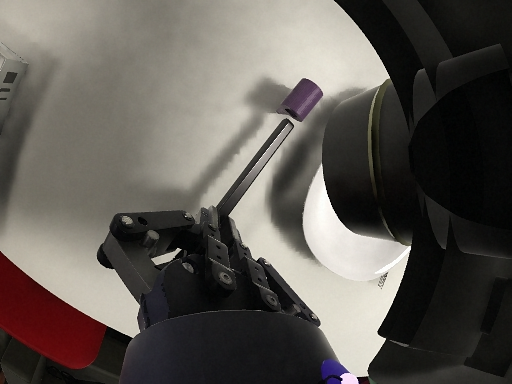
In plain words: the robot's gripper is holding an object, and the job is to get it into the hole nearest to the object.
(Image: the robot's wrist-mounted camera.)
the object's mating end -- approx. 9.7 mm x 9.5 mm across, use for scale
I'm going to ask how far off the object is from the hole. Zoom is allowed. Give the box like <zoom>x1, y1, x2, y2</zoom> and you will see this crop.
<zoom>240, 80, 340, 180</zoom>
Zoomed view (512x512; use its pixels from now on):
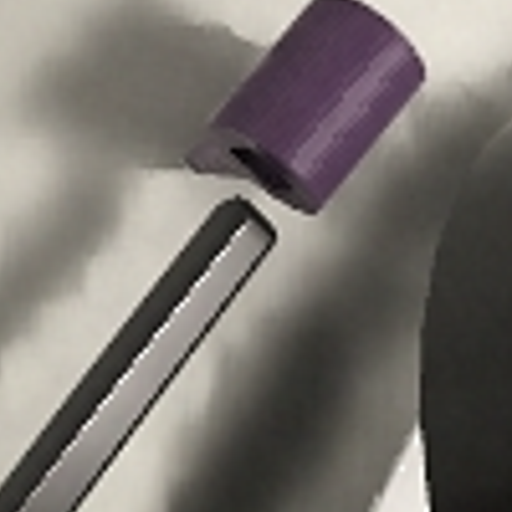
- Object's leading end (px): (256, 211)
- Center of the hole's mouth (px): (261, 169)
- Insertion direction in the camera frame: [0.62, -0.78, -0.12]
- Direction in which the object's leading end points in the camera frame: [0.61, -0.79, -0.06]
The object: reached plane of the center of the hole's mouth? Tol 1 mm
No
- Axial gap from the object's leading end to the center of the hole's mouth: 4.1 mm
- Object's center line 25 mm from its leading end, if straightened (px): (161, 328)
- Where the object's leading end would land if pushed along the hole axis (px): (271, 192)
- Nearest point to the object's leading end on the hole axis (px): (245, 188)
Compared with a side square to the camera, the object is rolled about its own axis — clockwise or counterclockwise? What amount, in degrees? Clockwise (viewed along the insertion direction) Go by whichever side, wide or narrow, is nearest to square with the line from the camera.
Hard to tell from this view: somewhere between 59 deg clockwise and 18 deg clockwise. I'd look again from closer, or from another side.
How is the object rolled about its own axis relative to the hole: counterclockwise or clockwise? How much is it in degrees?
Hard to tell from this view: probably between 28 deg clockwise and 12 deg counterclockwise. A closer look or another angle would help.
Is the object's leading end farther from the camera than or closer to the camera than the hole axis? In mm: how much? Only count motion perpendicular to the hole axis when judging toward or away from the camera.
Can't tell exactly from this view: somewhere between 1.0 mm closer and 13.0 mm farther. A closer look or another angle would help.
